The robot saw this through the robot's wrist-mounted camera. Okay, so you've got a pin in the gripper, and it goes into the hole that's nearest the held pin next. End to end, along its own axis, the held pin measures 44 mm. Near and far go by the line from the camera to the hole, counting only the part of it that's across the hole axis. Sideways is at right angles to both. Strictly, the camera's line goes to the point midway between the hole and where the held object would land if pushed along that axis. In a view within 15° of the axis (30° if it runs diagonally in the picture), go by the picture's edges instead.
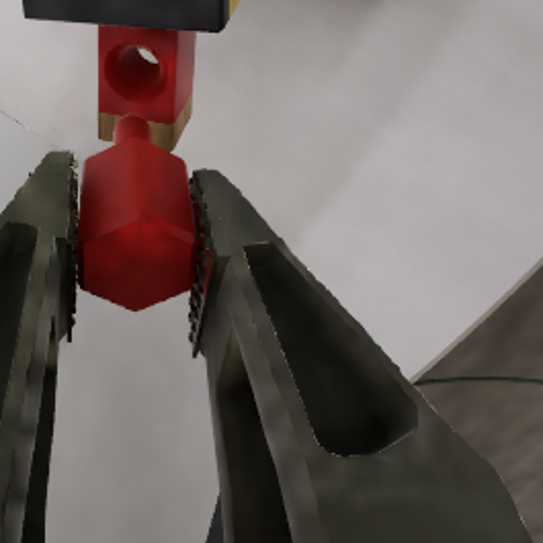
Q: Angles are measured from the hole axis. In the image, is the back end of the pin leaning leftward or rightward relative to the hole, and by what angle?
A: Rightward, 16°

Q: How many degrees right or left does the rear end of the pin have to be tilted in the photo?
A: 16° left.

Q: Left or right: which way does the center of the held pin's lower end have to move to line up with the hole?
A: Left

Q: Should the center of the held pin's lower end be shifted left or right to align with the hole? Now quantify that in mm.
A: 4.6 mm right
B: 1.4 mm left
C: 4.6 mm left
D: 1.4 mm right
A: C

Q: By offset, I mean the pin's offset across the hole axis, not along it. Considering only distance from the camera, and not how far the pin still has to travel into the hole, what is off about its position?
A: It is too far from the camera

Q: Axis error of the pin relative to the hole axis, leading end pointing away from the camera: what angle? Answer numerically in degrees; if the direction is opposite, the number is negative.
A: 11

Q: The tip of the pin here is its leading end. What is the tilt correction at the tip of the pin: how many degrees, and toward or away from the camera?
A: 11° toward the camera

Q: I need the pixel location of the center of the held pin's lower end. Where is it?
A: (132, 119)

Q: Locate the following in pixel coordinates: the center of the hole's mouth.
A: (135, 72)

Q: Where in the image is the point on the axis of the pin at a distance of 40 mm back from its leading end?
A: (136, 250)

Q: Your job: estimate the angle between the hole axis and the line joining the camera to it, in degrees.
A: 32°

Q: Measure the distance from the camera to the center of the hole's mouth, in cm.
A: 14.5 cm

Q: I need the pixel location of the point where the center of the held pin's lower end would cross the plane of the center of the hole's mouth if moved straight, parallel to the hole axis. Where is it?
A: (137, 110)
